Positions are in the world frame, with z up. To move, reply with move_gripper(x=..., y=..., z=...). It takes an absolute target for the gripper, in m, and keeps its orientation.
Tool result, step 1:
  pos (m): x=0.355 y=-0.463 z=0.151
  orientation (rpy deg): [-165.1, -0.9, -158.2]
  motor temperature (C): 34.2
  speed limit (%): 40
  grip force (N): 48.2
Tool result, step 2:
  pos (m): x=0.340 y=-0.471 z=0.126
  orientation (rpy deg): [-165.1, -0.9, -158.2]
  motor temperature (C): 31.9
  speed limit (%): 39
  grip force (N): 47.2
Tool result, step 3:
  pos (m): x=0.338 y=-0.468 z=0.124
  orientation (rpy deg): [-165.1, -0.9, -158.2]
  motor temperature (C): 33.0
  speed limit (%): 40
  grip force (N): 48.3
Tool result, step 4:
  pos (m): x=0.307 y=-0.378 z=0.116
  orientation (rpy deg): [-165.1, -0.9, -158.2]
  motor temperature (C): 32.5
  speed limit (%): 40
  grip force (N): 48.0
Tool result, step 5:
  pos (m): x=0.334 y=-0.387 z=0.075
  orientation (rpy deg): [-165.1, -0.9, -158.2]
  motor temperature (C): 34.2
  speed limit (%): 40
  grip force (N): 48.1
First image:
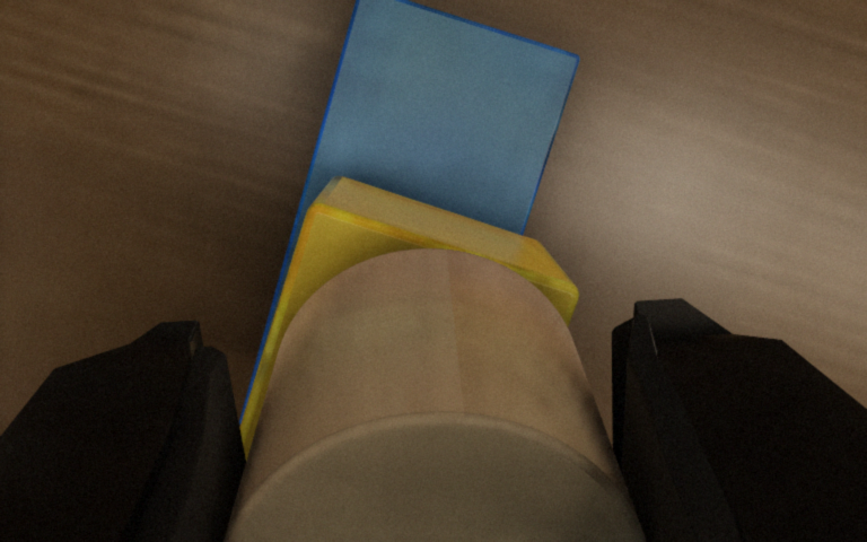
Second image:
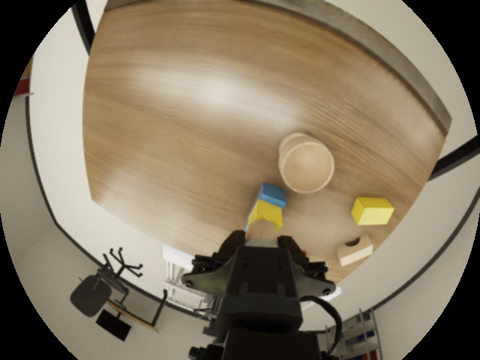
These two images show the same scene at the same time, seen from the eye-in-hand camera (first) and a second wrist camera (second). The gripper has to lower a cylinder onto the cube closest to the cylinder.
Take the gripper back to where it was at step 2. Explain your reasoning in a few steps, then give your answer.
Now at x=0.334 y=-0.387 z=0.075
Move by x=0.006 y=-0.084 z=0.051
x: 0.334 + 0.006 = 0.340
y: -0.387 - 0.084 = -0.471
z: 0.075 + 0.051 = 0.126
Answer: move_gripper(x=0.340, y=-0.471, z=0.126)
